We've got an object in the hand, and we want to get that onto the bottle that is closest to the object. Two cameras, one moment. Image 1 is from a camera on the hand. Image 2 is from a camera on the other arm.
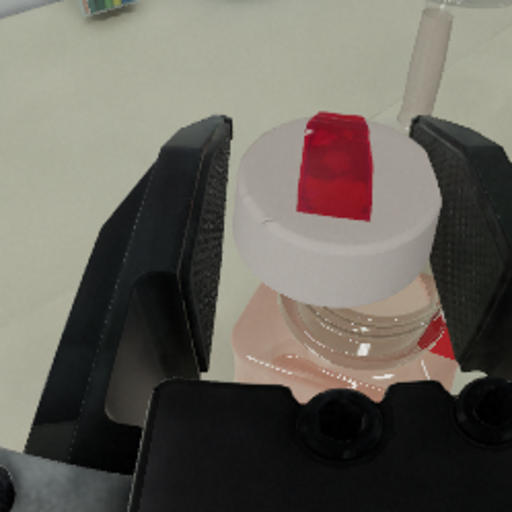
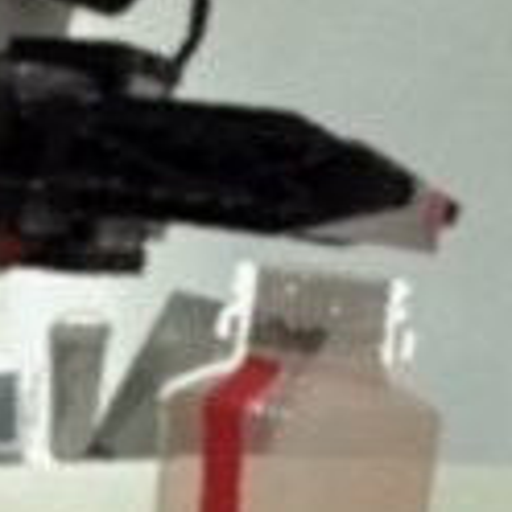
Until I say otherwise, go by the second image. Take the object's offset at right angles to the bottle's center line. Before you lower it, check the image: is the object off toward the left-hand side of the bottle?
No
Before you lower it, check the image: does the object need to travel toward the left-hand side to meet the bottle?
Yes
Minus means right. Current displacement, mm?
-3.7 mm
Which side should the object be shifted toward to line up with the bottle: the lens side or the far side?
the lens side
